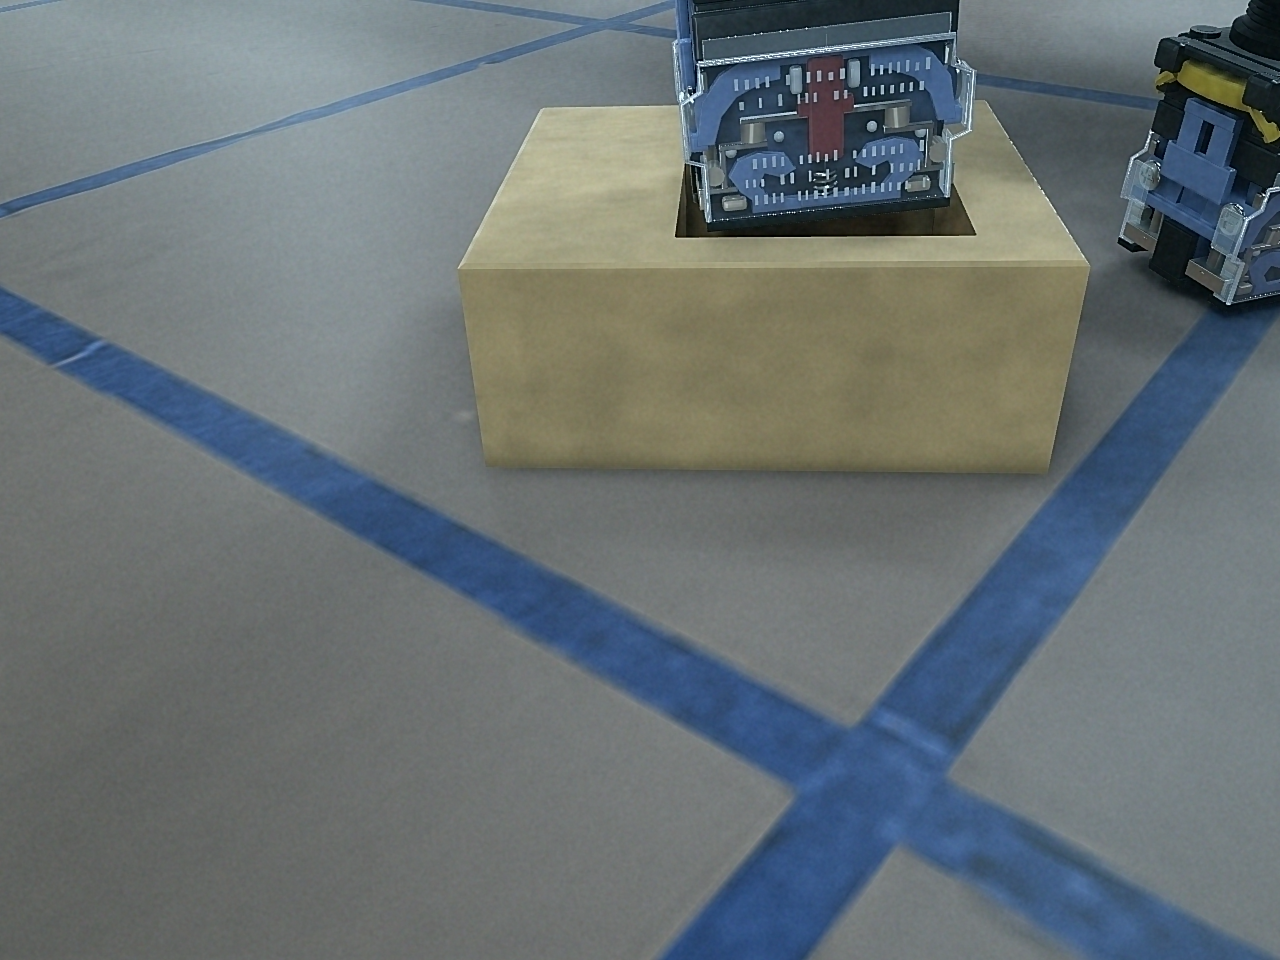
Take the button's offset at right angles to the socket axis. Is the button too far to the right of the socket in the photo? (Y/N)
N
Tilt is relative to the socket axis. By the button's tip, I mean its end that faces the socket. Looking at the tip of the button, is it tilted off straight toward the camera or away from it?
Away
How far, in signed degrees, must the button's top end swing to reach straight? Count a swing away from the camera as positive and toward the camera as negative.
+2°
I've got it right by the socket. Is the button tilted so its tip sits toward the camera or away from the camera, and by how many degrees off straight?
Tip away from the camera, 2°
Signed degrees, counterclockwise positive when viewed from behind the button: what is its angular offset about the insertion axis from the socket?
+5
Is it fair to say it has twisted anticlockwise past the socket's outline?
Yes
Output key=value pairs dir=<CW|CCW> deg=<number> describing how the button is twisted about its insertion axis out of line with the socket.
dir=CCW deg=5
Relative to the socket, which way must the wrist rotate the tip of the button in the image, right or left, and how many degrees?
Left, 4 degrees
